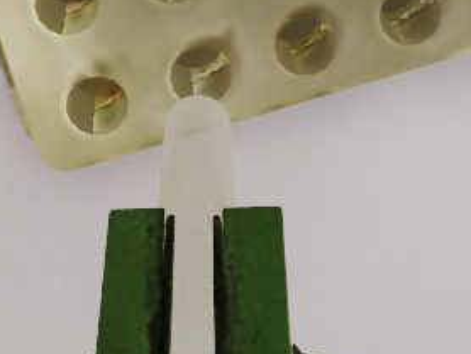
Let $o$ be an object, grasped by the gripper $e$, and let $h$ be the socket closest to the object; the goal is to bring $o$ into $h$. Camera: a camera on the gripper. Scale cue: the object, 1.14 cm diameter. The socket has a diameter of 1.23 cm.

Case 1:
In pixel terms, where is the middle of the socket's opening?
(201, 76)
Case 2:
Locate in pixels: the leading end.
(197, 124)
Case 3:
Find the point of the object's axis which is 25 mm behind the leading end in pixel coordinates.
(196, 191)
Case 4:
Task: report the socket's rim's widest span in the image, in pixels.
63
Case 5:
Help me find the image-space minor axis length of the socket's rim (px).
59
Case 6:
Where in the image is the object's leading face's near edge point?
(192, 94)
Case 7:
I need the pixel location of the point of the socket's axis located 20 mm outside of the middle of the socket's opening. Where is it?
(208, 115)
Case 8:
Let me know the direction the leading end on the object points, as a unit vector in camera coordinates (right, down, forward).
[0.02, -0.30, 0.95]
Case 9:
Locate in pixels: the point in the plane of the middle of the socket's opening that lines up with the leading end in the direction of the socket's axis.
(188, 68)
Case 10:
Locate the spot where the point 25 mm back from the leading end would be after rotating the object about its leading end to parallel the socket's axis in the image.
(208, 189)
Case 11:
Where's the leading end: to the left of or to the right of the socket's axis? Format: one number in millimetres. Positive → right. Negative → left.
-2.1
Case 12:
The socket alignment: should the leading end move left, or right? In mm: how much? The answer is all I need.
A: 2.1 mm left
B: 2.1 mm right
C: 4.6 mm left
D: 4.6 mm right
B
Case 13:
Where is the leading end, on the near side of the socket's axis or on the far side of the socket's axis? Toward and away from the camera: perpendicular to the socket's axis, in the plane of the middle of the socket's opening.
Near side
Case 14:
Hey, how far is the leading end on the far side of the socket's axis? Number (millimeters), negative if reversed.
-2.0
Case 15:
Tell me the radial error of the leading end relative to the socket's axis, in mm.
2.9
